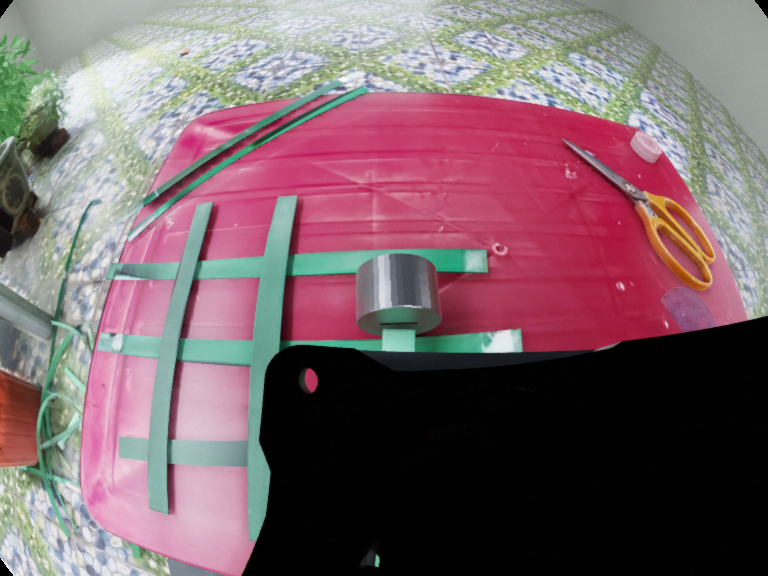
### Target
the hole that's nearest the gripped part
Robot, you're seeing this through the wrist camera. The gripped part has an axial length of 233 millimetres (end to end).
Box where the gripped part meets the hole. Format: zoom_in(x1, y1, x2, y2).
zoom_in(350, 290, 450, 390)
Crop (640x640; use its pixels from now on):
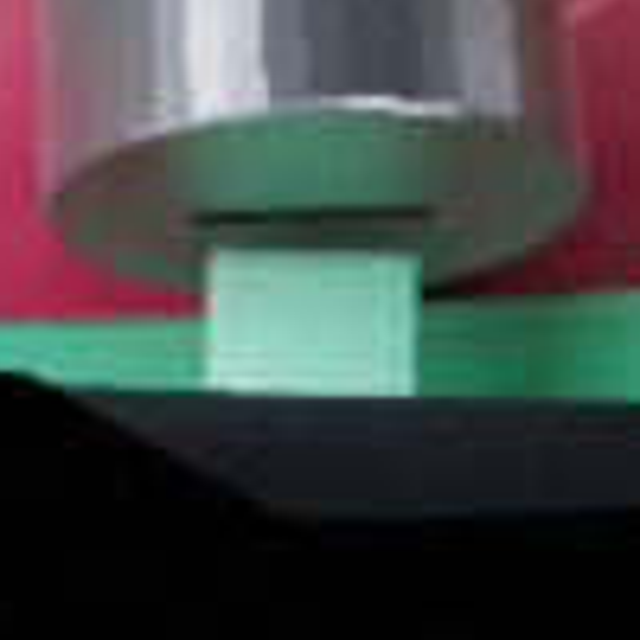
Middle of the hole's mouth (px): (314, 215)
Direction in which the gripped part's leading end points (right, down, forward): [0.03, -0.90, 0.44]
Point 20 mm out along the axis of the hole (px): (328, 475)
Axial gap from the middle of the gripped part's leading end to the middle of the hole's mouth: 0.0015 m
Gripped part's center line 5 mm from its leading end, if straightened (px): (316, 314)
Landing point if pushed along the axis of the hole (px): (312, 233)

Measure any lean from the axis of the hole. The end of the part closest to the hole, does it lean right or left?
It leans right.

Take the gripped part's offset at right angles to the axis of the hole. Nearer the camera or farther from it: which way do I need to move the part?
Nearer the camera.

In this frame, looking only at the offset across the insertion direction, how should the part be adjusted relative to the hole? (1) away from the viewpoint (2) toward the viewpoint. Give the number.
2

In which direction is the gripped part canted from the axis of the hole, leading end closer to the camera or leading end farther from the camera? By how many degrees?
0°
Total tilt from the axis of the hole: 4°
